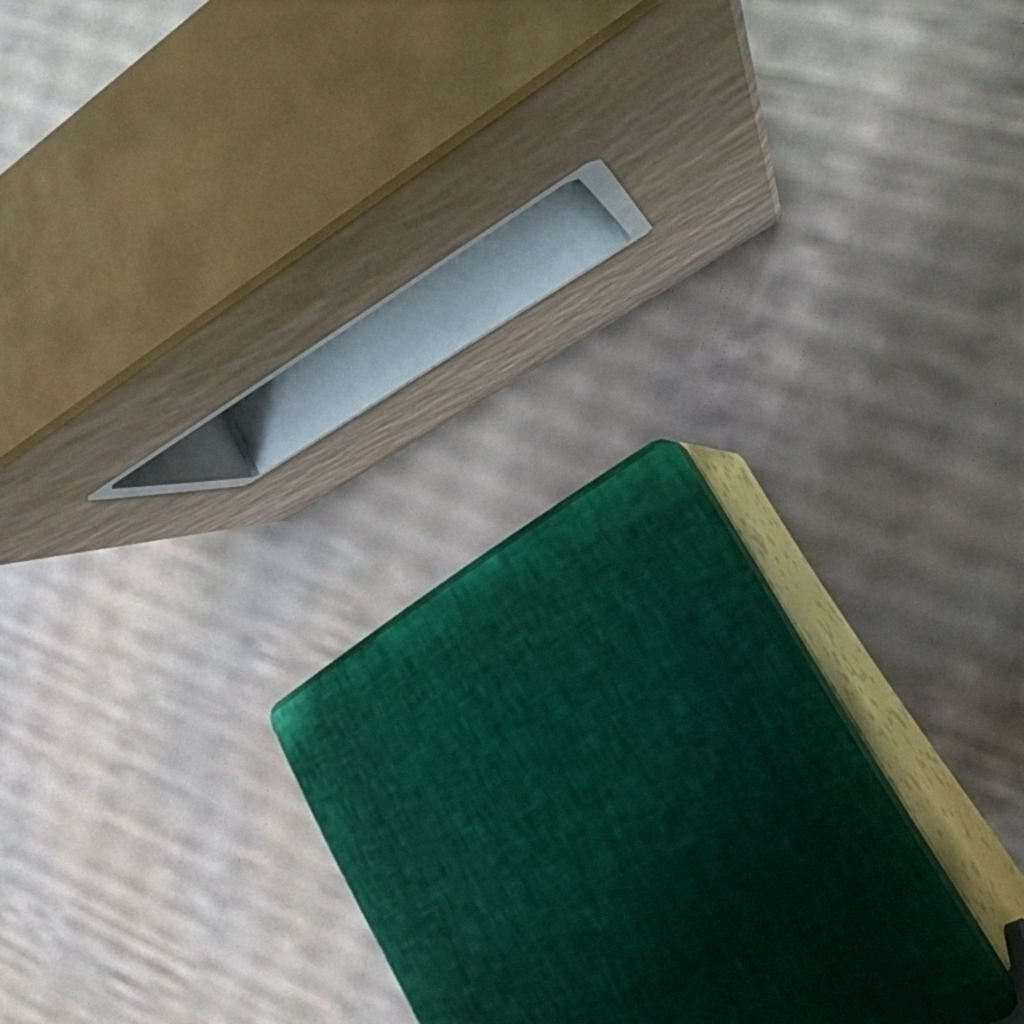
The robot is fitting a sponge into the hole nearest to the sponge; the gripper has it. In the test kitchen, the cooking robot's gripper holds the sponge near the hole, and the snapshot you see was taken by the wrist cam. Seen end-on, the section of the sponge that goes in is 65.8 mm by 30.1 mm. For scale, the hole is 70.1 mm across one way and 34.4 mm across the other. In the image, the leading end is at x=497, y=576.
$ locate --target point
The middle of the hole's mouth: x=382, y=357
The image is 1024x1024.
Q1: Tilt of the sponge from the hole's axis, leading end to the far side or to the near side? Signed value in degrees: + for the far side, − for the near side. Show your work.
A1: If it were straight, the sponge would be seen about 88° from end-on
It's seen about 78° from end-on
Its tail end leans 88 - 78 = 10° to the near side, so its leading end points to the far side
Answer: 10
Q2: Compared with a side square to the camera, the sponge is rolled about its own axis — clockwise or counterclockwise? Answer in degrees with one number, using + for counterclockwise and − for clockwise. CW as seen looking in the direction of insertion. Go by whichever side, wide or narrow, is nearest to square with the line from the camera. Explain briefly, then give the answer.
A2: Across its leading end, its midline runs from x=332, y=692 to x=698, y=436
Square to the camera, that would run from x=279, y=696 to x=710, y=459
So it's rolled about 27° counterclockwise
Answer: 27
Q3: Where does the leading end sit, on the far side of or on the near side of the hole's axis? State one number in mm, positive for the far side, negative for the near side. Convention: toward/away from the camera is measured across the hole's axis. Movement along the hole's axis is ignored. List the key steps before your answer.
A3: Leading end at x=497, y=576, hole at x=382, y=357
Gap along the axis ≈ 32.8 mm
Pushed straight in, it lands at x=384, y=360
Its miss has a component of 3.4 px to the far side
Scale that way ≈ 2.06 px/mm
Offset = 3.4 / 2.06 = 1.7 mm
Answer: 1.7
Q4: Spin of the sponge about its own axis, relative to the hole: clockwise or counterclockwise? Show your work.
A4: Across its leading end, its midline runs from x=332, y=692 to x=698, y=436
Matched to the hole, that would run from x=316, y=695 to x=706, y=439
So it's rolled about 7° counterclockwise
Answer: Counterclockwise
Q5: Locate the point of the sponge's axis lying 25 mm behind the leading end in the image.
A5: x=591, y=748
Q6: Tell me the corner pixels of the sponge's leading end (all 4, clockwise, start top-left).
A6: x=260, y=709, x=655, y=425, x=732, y=444, x=392, y=677
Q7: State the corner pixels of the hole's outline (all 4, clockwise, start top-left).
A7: x=105, y=489, x=576, y=176, x=635, y=237, x=253, y=478
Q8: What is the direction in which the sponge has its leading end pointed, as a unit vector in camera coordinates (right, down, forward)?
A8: [-0.47, -0.84, 0.26]
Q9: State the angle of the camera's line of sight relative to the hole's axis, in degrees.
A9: 74
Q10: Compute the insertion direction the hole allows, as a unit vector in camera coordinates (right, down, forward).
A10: [-0.47, -0.88, 0.08]
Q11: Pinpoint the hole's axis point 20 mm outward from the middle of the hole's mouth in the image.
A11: x=451, y=490
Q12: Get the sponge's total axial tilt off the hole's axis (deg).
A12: 11
